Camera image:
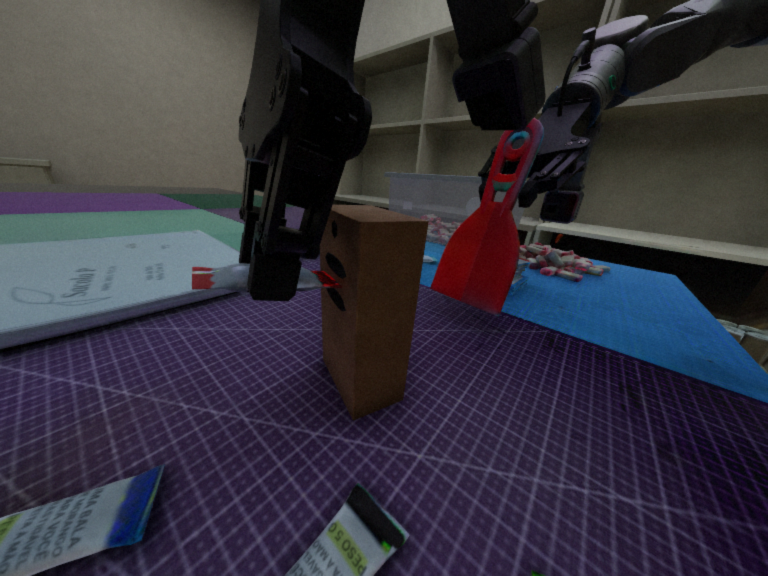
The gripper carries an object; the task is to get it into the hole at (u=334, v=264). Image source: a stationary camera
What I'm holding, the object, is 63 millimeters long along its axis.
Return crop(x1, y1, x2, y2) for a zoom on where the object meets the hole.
crop(140, 140, 370, 370)
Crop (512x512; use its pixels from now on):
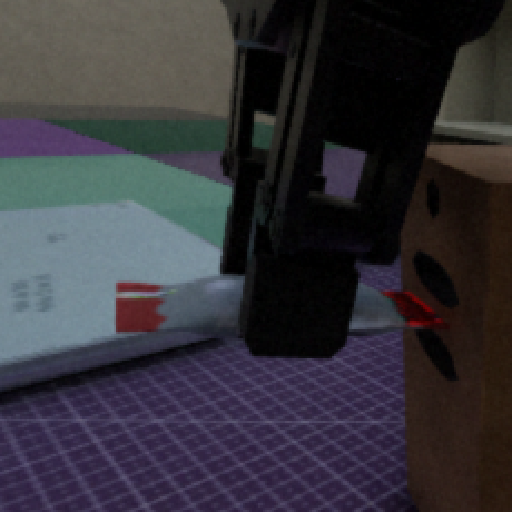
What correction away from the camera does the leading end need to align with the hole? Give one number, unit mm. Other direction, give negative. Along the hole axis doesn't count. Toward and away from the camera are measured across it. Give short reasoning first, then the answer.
Leading end at (428, 309), hole at (433, 277)
Gap along the axis ≈ 1.3 mm
Pushed straight in, it lands at (433, 308)
Its miss has a component of 3.2 px farther from the camera
Scale that way ≈ 1.24 px/mm
Offset = 3.2 / 1.24 = 2.6 mm
Final answer: -2.6
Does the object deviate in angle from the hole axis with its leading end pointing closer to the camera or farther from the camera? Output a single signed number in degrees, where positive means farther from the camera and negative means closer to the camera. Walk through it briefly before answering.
If it were straight, the object would be seen about 73° from end-on
It's seen about 66° from end-on
Its tail end leans 73 - 66 = 7° closer to the camera, so its leading end points farther from the camera
Final answer: +7
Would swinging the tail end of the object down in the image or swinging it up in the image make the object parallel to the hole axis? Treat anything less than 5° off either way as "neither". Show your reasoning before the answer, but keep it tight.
Leading end at (428, 309)
50 mm back along its center line: (195, 307)
If it were straight, that would be at (197, 337)
The difference has a component of 30.3 px up in the image
At about 4.92 px/mm, that's 30.3 / 4.92 = 6.2 mm
Its tail end leans asin(6.2 / 50) = 7° that way, so its leading end points down in the image
Final answer: down
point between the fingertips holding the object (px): (275, 324)
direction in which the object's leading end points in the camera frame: [0.81, -0.01, 0.59]
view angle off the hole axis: 72°
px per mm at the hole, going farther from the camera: 1.3
